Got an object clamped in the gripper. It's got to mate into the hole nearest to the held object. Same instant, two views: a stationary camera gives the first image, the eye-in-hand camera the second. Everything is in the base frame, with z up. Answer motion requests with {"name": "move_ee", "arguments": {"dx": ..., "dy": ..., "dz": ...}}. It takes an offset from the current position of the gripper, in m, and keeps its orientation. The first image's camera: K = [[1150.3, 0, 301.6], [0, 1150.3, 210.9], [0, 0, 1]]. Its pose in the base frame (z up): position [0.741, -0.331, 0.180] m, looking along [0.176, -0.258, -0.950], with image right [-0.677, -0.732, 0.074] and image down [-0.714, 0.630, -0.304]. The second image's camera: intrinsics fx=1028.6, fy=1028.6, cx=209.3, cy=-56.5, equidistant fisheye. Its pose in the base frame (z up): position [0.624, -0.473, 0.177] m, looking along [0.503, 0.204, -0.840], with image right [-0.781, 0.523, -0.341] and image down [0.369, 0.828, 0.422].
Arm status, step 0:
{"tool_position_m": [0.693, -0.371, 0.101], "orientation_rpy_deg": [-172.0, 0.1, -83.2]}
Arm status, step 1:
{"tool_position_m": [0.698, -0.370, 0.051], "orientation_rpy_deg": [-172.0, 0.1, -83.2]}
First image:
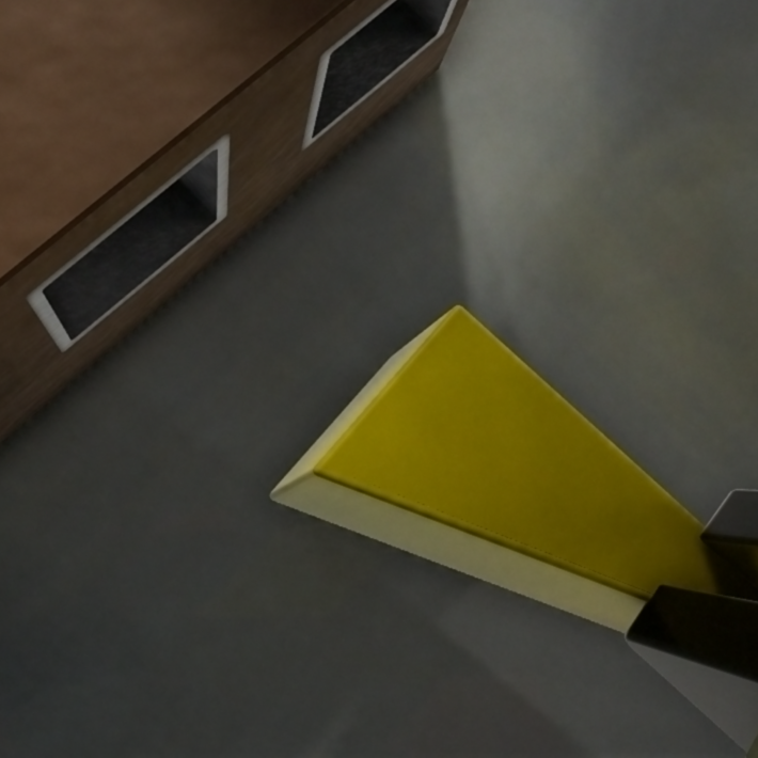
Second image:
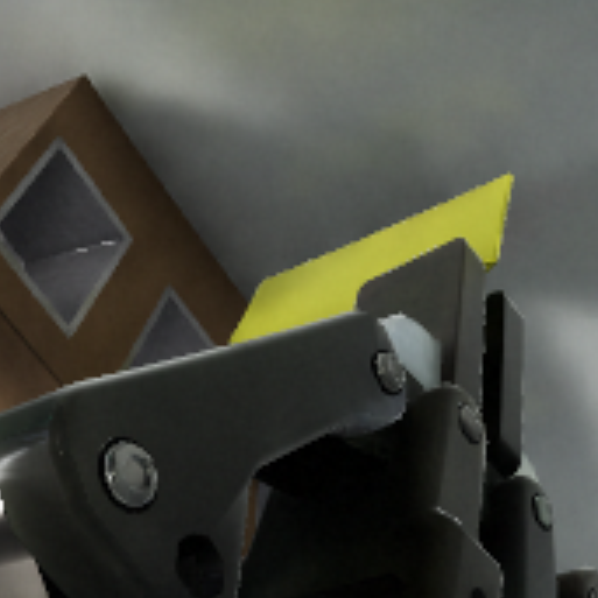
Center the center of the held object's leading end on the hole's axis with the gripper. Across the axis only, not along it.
{"name": "move_ee", "arguments": {"dx": 0.000, "dy": 0.006, "dz": -0.008}}

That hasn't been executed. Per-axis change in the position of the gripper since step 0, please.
[0.005, 0.001, -0.050]

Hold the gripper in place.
{"name": "move_ee", "arguments": {"dx": 0.000, "dy": 0.000, "dz": 0.000}}

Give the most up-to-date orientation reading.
[-172.0, 0.1, -83.2]
